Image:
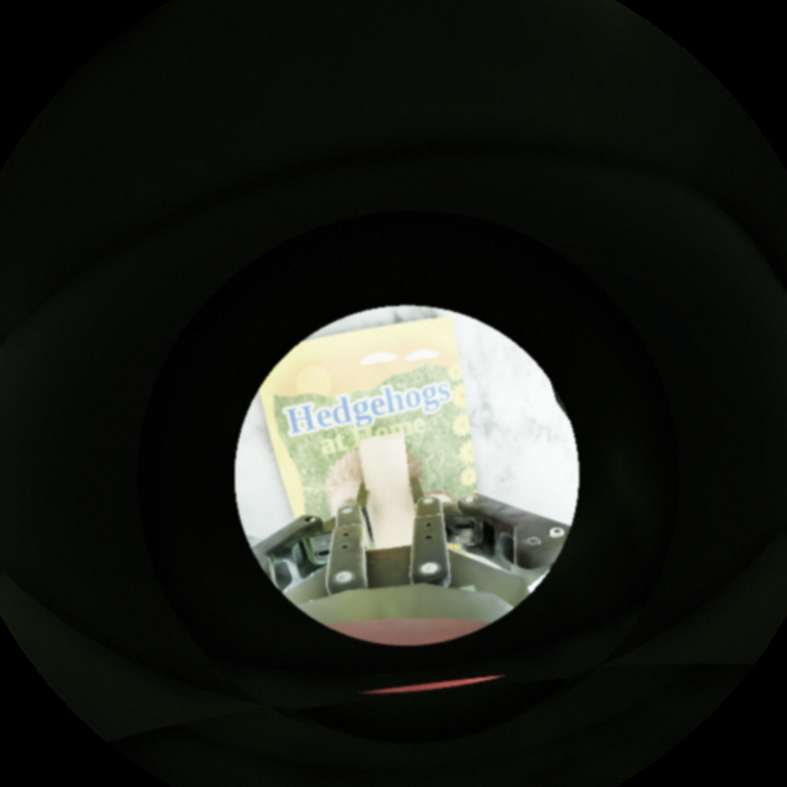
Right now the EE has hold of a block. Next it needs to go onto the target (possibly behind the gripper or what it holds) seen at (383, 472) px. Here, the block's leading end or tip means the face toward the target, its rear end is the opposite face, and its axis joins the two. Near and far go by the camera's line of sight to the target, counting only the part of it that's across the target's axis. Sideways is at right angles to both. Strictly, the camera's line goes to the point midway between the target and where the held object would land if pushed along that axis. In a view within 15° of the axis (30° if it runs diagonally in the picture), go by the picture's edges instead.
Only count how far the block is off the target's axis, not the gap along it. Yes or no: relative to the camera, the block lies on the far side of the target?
Yes
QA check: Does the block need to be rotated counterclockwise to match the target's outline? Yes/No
Yes
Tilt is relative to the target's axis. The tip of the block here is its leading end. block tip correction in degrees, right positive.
-11
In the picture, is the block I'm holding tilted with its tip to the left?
No
